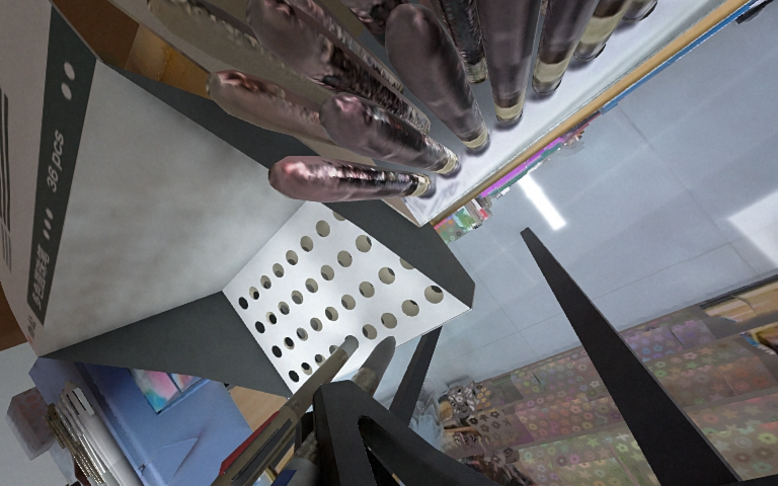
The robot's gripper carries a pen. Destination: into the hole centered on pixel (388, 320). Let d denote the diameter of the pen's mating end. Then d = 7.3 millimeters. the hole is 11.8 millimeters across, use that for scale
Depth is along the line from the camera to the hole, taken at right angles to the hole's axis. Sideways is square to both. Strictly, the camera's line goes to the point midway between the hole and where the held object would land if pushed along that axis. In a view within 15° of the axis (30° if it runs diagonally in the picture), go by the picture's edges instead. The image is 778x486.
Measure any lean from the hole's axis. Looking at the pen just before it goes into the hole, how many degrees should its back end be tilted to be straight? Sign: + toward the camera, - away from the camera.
-15°
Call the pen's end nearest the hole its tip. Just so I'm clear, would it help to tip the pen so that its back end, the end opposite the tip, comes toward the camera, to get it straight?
No
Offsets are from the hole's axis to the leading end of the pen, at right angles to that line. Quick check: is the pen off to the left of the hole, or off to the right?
It's off to the right.
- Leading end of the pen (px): [392, 337]
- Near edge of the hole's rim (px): [393, 314]
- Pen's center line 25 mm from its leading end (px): [382, 355]
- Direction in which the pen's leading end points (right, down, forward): [0.24, 0.00, 0.97]
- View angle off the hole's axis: 37 degrees
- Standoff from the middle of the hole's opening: 0.0116 m
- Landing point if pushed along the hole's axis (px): [399, 328]
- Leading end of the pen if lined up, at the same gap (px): [382, 329]
